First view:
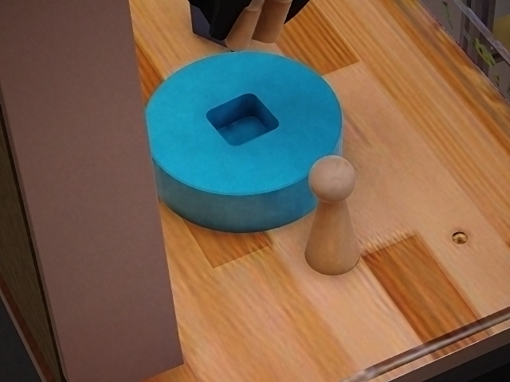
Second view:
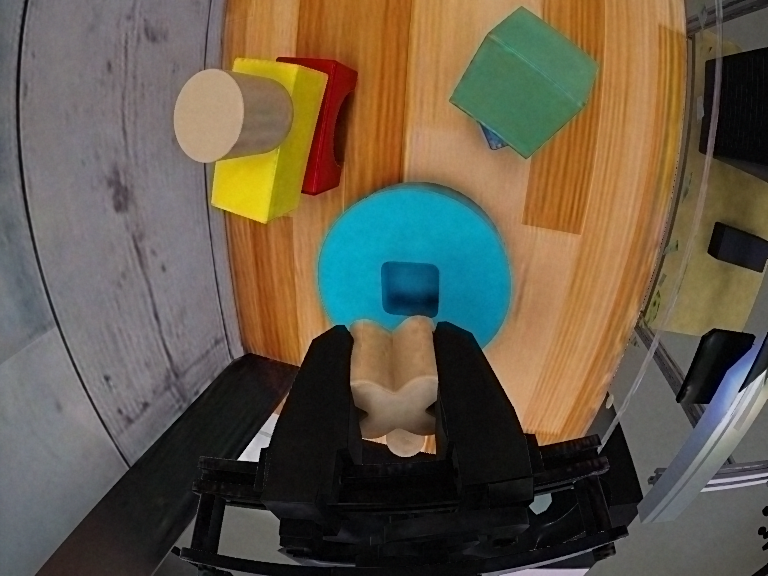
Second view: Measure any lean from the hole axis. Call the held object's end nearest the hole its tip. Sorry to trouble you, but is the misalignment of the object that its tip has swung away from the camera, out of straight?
No
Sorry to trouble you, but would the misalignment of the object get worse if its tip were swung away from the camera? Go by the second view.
No
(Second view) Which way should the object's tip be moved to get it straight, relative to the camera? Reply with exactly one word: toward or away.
away
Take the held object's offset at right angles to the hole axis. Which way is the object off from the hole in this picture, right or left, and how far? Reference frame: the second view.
Right, 2.8 mm
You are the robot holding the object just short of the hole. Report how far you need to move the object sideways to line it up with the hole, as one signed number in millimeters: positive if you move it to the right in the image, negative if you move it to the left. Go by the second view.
-2.8 mm
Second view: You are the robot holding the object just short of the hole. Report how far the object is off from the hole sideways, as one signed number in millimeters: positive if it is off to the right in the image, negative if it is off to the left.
+2.8 mm
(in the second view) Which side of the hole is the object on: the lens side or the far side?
the lens side
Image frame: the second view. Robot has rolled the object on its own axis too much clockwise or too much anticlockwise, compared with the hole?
anticlockwise
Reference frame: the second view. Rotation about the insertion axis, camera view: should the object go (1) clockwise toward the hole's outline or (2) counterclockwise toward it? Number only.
1
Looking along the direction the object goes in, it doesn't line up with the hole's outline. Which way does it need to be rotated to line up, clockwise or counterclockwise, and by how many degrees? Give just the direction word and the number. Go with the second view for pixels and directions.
clockwise 2
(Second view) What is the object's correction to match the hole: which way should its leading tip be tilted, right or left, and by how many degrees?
Right, 17 degrees
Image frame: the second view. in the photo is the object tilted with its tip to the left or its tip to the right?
left
